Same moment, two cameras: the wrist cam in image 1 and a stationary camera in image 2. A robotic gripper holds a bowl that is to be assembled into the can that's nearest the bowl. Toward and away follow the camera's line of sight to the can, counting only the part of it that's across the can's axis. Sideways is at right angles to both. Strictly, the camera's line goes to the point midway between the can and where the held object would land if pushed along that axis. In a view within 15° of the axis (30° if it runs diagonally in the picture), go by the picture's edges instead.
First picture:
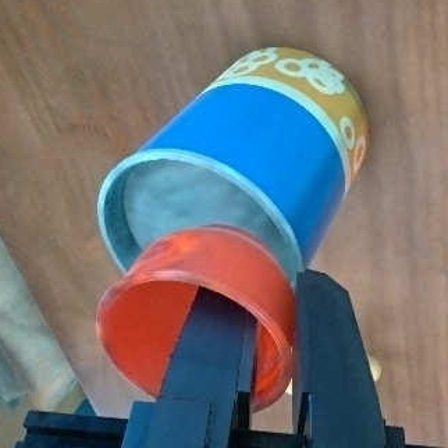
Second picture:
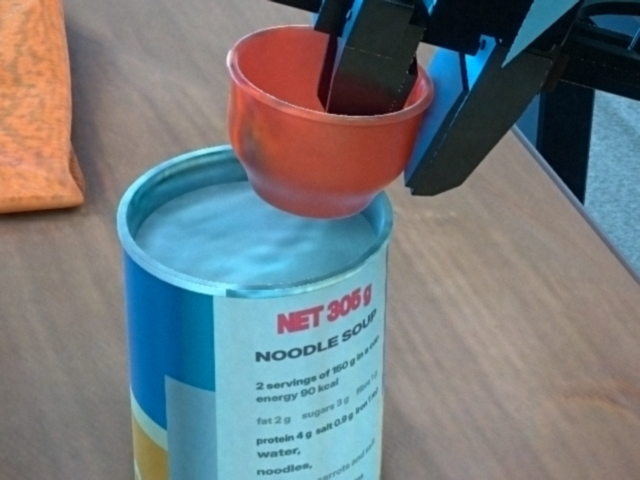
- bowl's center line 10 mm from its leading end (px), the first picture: (218, 288)

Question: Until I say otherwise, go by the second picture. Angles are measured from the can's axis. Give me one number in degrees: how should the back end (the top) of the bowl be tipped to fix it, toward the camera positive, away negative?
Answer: +2°

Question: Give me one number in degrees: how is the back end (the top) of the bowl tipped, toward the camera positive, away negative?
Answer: -2°
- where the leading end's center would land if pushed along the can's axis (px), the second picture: (309, 204)
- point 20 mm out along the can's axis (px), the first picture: (157, 298)

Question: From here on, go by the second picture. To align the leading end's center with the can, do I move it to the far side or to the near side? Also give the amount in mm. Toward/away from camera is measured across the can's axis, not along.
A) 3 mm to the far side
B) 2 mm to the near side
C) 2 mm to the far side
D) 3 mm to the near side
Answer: D

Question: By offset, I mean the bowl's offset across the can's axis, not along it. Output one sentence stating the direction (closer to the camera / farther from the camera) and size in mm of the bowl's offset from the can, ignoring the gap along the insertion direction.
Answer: The bowl is 3 mm farther from the camera.
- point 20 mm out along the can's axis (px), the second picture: (254, 136)
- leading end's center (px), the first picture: (229, 263)
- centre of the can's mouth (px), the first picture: (193, 251)
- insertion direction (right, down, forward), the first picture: [0.38, -0.54, 0.75]
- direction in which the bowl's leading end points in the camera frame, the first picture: [0.24, -0.55, 0.80]
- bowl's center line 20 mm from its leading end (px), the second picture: (323, 116)
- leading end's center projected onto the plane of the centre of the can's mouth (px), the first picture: (234, 256)
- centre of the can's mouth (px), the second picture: (255, 211)

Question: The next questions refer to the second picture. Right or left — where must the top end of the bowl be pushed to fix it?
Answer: It must be pushed to the left.

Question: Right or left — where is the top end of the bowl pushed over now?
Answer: It is pushed over to the right.
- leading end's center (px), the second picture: (309, 192)
